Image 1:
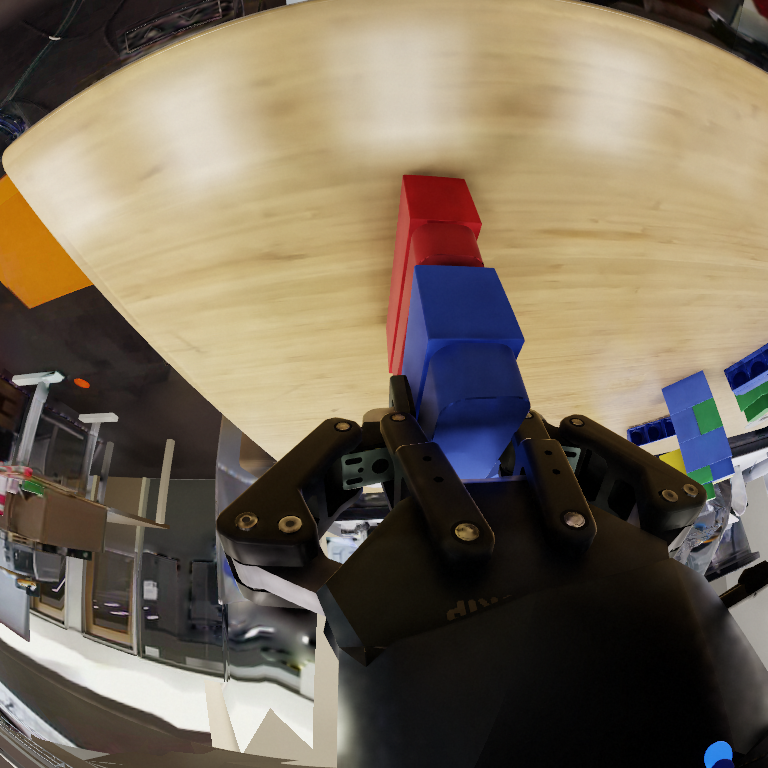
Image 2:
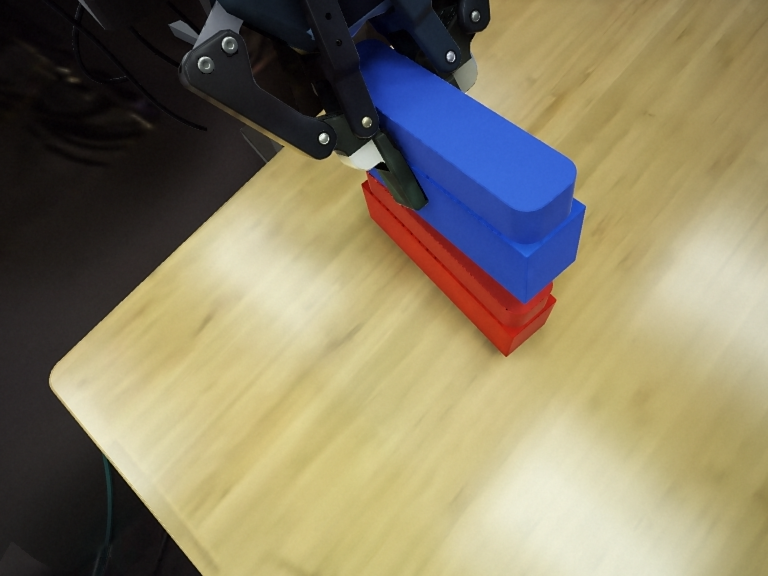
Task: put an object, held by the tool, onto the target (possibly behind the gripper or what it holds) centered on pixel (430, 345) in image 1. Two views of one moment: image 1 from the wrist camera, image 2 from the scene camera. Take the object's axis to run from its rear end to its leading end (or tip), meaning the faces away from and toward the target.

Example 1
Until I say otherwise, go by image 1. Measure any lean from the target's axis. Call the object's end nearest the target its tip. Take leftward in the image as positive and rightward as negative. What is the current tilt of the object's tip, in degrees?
2.1°

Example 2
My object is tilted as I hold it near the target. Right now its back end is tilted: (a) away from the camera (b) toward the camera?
b

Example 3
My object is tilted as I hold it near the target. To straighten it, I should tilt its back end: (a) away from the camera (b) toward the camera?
a
